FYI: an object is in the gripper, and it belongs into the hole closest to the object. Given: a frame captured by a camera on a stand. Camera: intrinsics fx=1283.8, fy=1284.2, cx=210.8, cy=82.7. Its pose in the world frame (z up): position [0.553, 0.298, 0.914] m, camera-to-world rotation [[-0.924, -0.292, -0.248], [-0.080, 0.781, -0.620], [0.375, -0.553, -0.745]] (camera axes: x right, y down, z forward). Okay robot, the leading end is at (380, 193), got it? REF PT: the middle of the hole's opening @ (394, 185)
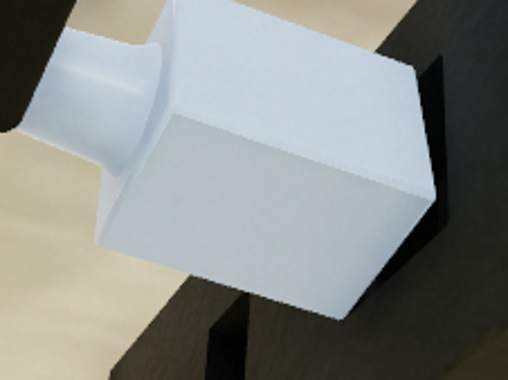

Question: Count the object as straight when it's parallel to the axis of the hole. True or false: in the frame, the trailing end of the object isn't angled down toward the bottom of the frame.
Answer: True
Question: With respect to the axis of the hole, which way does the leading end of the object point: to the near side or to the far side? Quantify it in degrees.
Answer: 0°
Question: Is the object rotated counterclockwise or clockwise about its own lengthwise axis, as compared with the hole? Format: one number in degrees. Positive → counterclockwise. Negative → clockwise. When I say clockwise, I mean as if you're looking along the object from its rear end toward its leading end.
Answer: 13
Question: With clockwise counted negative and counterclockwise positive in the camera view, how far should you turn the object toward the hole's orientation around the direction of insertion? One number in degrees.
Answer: -13°
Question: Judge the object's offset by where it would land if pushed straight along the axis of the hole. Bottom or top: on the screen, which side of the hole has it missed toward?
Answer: bottom
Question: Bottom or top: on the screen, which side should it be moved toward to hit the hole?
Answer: top
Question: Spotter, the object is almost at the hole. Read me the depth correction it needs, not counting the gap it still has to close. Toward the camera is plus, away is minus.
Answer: +1.5 mm
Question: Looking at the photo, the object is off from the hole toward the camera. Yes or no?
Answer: No
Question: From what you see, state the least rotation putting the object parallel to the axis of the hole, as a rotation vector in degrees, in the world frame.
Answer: [0, 1, 1]
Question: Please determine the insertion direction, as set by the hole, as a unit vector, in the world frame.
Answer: [-1.00, 0.00, 0.00]
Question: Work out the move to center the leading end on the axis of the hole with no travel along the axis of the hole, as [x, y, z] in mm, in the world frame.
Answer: [0.0, -0.2, 2.1]
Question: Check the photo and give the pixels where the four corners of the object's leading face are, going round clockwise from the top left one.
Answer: (417, 65), (440, 198), (342, 324), (331, 189)
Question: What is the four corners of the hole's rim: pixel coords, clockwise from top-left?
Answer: (442, 51), (449, 224), (347, 316), (350, 154)
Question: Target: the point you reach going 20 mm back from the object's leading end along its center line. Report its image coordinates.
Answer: (234, 144)
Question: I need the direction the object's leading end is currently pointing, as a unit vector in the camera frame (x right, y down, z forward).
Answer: [0.92, 0.32, 0.24]
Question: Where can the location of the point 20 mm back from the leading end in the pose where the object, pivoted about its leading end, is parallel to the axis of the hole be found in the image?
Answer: (233, 148)
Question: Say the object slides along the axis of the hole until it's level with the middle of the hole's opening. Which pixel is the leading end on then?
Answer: (386, 195)
